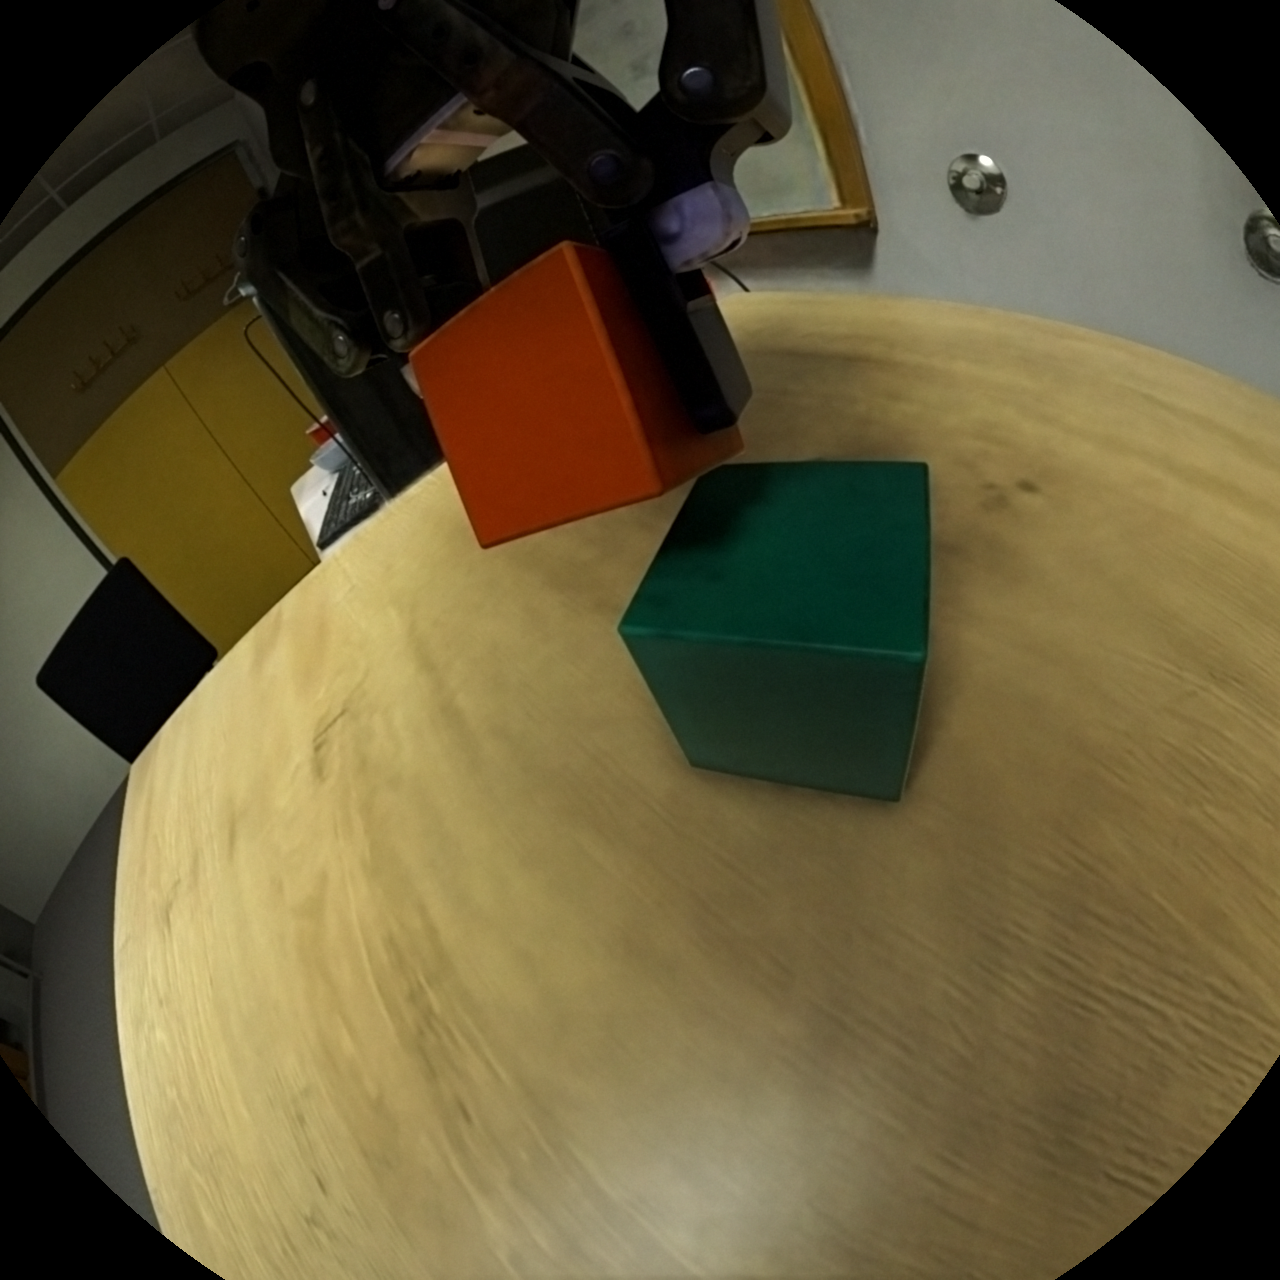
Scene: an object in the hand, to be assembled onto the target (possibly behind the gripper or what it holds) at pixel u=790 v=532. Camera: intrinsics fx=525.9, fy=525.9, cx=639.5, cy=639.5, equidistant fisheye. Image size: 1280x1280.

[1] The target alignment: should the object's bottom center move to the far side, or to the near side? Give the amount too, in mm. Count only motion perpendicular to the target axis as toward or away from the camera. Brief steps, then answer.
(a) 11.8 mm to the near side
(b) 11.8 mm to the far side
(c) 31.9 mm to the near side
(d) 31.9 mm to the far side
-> Bottom at (619,496), target at (790,532)
Gap along the axis ≈ 10.9 mm
Pushed straight on, it lands at (639,540)
Its miss has a component of 37.8 px to the far side
Scale that way ≈ 3.21 px/mm
Offset = 37.8 / 3.21 = 11.8 mm
=> a
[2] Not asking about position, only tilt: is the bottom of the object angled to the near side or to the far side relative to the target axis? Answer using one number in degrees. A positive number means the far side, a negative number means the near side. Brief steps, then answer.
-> If it were straight, the object would be seen about 61° from end-on
It's seen about 86° from end-on
Its rear end leans 86 - 61 = 25° to the far side, so its bottom points to the near side
=> -25
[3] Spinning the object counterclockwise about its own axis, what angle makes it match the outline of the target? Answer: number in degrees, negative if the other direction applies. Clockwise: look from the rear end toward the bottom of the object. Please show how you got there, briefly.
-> Across its bottom, its midline runs from (544,519) to (714,469)
Matched to the target, that would run from (546,518) to (712,470)
So it's rolled about 2° counterclockwise
=> -2
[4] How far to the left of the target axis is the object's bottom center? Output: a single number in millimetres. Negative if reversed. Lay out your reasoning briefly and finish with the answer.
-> Bottom at (619,496), target at (790,532)
Gap along the axis ≈ 10.9 mm
Pushed straight on, it lands at (639,540)
Its miss has a component of 146.4 px left
Scale that way ≈ 5.38 px/mm
Offset = 146.4 / 5.38 = 27.2 mm
=> 27.2
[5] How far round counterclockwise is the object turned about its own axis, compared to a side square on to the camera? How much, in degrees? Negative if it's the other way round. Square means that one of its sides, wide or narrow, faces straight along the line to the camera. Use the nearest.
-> -34
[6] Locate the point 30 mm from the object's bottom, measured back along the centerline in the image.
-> (564,346)
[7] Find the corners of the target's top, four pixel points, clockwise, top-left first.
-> (702,462), (928,458), (929,659), (611,629)
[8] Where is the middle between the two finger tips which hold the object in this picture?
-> (629,450)
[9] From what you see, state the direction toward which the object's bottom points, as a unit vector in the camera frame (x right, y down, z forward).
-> [0.33, 0.88, 0.34]
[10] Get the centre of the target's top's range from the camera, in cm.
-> 9.4 cm
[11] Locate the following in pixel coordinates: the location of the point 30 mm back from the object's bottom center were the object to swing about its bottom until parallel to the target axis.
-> (553,350)
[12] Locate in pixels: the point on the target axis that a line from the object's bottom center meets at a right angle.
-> (779,481)
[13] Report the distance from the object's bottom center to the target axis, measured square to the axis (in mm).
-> 29.6 mm
